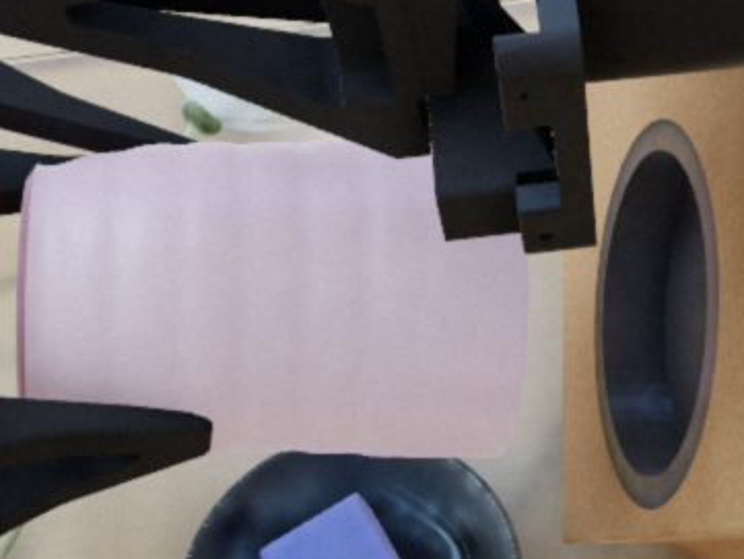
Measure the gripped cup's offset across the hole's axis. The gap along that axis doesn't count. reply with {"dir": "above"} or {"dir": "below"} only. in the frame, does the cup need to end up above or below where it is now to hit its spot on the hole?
{"dir": "below"}
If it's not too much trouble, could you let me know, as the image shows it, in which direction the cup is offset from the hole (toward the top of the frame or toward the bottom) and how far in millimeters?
Toward the top of the frame, 4 mm
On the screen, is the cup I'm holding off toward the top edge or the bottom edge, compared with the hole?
top
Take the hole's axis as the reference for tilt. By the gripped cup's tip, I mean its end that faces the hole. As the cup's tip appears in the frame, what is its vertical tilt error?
Tip tilted up
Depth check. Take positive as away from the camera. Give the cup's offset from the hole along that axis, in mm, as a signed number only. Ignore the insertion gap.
+9
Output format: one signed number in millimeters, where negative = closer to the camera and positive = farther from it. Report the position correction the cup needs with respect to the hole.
-9
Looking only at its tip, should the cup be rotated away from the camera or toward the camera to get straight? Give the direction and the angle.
Away from the camera, 3°
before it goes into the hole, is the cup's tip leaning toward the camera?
yes
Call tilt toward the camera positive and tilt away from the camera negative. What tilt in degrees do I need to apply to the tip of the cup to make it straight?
-3°
